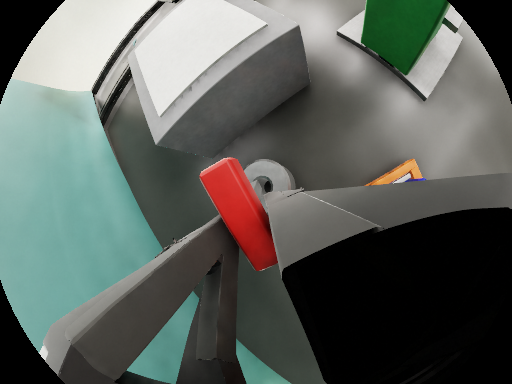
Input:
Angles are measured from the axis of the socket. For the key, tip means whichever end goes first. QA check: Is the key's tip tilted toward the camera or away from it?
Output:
The tip is tilted 17° away from the camera.

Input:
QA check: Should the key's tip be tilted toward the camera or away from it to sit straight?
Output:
The tip should be tilted 17° toward the camera.

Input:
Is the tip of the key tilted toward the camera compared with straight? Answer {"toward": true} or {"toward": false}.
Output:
{"toward": false}

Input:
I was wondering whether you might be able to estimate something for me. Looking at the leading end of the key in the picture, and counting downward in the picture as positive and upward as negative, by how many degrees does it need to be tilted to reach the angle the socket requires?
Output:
+10°

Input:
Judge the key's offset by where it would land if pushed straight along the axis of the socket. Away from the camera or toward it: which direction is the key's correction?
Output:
Toward the camera.

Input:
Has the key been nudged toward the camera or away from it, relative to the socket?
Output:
Away from it
